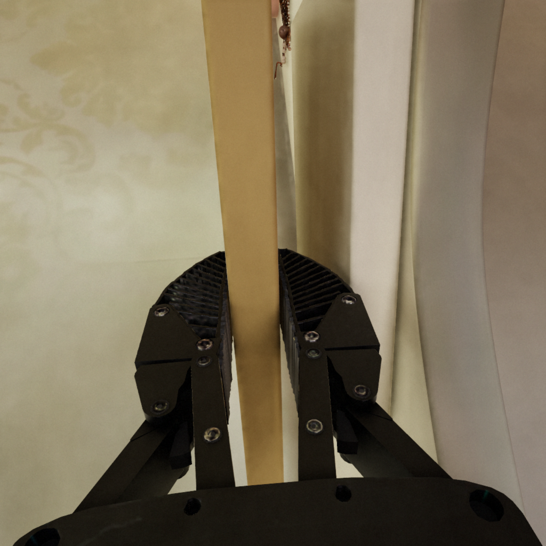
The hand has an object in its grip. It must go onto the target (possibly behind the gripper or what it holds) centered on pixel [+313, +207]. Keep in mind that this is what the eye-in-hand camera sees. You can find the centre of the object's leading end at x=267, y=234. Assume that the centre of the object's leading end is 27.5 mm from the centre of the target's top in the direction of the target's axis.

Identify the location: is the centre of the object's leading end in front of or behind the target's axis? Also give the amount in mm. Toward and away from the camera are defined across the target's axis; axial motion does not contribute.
Can't tell exactly from this view: probably between 20.0 mm in front and 7.0 mm in front. I'd look again from closer, or from another side.

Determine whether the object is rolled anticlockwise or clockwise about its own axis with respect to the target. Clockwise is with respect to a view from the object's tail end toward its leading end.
clockwise

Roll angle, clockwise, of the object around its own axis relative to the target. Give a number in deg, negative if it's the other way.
9

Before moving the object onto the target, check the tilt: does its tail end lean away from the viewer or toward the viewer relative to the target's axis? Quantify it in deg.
away, 1°
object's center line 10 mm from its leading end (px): x=248, y=235
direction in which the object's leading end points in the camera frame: [1.00, -0.06, 0.05]
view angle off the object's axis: 88°
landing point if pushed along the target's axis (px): x=318, y=230
